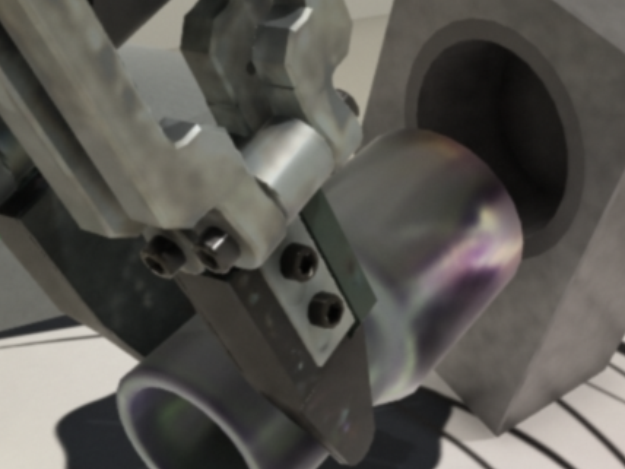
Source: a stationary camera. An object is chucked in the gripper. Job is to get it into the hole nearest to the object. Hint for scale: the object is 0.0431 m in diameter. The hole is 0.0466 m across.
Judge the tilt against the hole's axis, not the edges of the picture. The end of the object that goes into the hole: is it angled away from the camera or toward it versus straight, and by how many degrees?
Away from the camera, 8°
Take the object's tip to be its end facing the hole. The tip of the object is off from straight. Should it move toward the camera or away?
toward
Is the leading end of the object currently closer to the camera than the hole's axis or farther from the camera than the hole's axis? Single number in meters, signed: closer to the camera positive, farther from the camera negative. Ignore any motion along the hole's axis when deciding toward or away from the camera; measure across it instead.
-0.006
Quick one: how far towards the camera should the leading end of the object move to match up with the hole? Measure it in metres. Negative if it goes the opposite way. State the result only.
+0.006
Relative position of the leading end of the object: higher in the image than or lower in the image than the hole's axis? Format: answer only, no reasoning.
Lower
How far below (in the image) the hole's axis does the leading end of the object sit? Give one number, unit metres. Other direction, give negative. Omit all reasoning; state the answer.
+0.011
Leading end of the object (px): (435, 216)
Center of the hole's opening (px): (487, 142)
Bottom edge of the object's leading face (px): (484, 296)
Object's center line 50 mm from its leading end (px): (295, 351)
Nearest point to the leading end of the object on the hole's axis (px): (432, 162)
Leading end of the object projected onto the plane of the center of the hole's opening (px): (488, 194)
